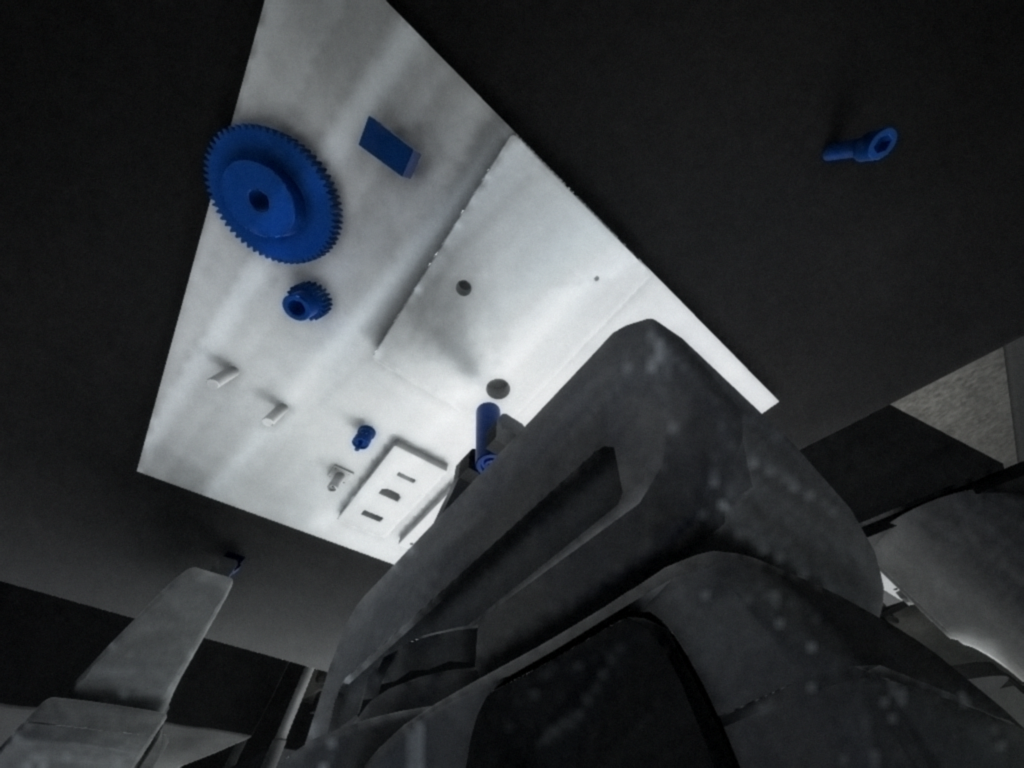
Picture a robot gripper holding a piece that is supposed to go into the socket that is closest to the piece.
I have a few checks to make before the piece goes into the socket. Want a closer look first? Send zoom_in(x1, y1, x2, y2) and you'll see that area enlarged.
zoom_in(430, 340, 560, 470)
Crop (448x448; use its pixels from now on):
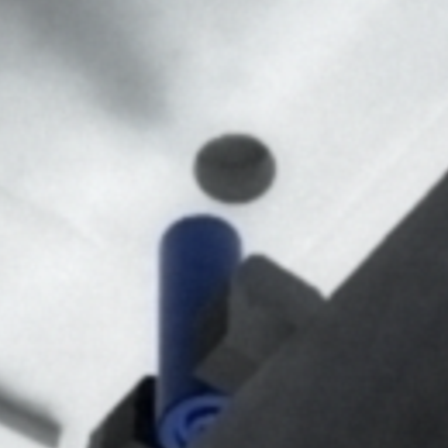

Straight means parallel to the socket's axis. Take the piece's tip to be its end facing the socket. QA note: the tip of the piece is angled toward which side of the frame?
Left

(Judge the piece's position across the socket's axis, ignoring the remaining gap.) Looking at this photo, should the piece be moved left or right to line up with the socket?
It should be moved right.

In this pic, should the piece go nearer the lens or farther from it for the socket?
Nearer
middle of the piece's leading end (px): [200, 248]
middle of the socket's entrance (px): [234, 169]
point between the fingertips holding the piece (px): [209, 356]
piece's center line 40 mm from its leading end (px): [207, 390]
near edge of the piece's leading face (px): [202, 212]
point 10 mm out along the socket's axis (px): [234, 196]
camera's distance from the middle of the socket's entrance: 22.0 cm
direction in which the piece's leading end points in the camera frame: [-0.09, -0.49, 0.86]
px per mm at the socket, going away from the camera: 4.2
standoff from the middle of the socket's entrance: 19 mm
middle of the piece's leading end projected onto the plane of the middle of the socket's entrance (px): [204, 193]
